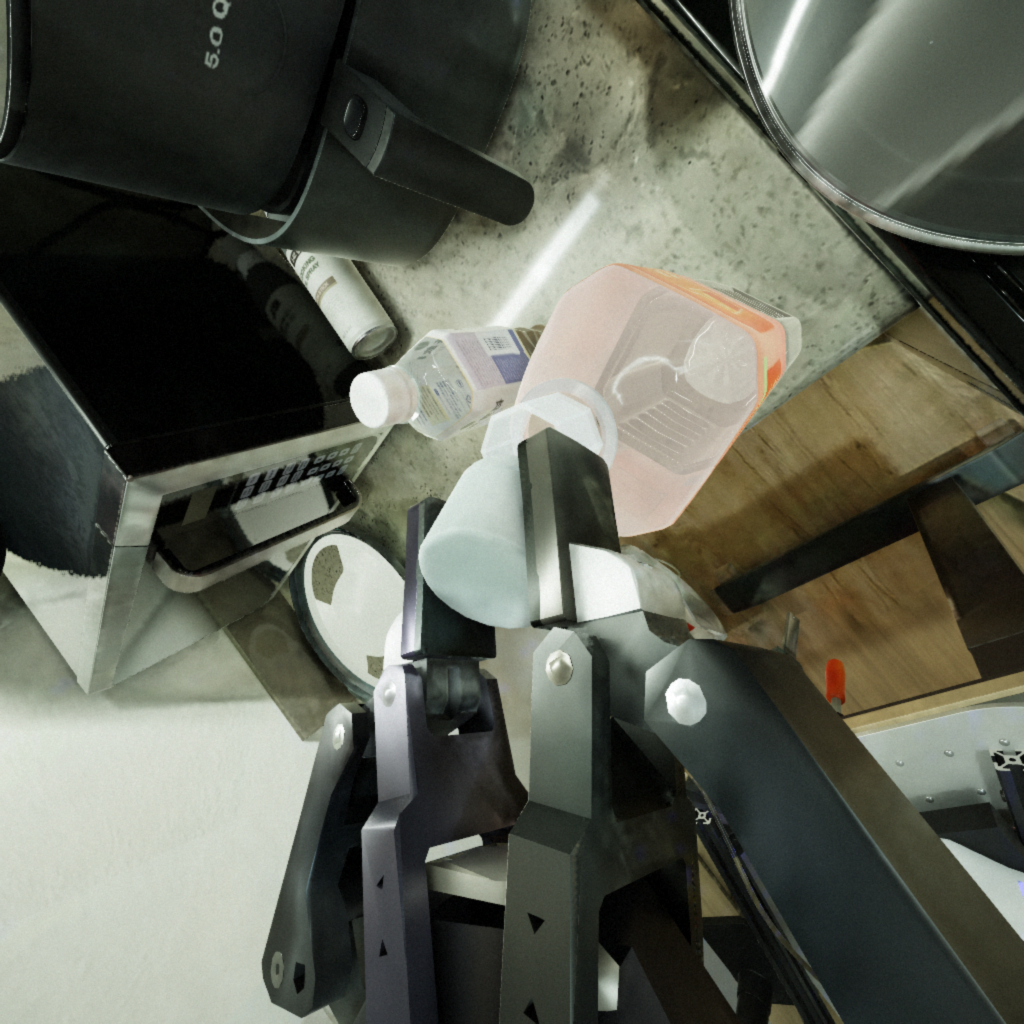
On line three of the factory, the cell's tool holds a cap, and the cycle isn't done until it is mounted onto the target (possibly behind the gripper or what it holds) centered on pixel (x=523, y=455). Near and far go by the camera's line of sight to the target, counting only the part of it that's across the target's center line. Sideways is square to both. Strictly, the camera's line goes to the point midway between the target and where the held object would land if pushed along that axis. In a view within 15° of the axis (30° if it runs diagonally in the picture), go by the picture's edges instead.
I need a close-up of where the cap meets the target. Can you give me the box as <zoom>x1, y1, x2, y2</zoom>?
<zoom>350, 340, 640, 630</zoom>
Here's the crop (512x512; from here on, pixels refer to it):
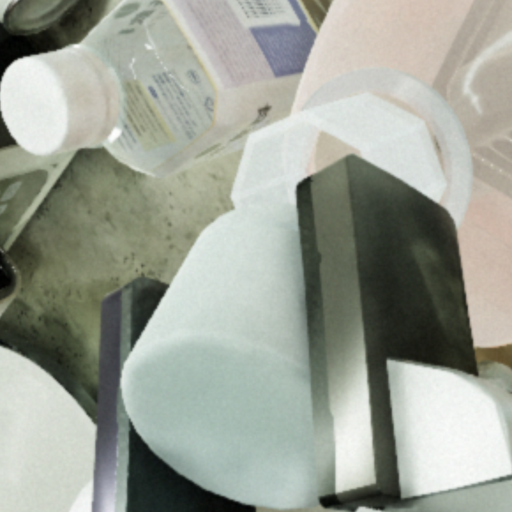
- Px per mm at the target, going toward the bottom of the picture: 7.0
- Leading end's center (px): (299, 300)
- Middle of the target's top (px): (307, 203)
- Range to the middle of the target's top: 12.3 cm
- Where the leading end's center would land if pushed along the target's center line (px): (340, 273)
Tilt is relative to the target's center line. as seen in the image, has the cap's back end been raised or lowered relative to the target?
it's been lowered.
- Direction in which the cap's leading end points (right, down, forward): [0.30, -0.65, 0.70]
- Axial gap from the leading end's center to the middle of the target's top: 0.0116 m
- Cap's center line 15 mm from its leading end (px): (263, 381)
